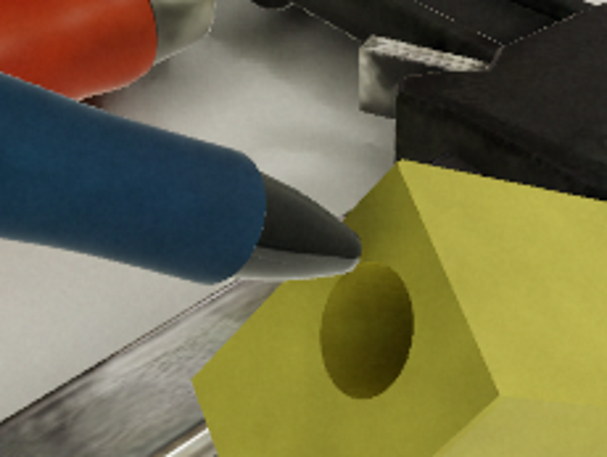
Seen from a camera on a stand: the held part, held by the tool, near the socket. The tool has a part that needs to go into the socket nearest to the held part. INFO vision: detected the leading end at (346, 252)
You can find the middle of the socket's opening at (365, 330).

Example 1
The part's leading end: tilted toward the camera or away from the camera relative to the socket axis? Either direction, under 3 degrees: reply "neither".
Away

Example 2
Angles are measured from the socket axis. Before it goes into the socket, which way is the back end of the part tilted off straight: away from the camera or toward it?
The back end is tilted 4° toward the camera.

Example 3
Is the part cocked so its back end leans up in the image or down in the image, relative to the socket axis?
Up

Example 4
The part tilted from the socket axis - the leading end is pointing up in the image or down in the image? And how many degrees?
Down, 4 degrees

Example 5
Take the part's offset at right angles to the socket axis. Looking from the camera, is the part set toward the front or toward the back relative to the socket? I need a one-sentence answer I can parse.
It is set toward the back.

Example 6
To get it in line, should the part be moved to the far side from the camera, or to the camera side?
To the camera side, 2.9 mm.

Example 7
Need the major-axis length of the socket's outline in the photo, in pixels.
139 px

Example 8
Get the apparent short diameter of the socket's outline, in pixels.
92 px

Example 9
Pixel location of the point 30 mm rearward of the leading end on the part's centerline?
(81, 178)

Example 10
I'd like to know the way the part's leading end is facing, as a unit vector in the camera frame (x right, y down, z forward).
[0.65, 0.15, 0.74]

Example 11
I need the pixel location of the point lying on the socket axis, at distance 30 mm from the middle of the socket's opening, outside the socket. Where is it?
(79, 294)

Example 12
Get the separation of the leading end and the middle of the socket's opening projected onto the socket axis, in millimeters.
0.9 mm

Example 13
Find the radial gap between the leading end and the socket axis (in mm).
7.2 mm
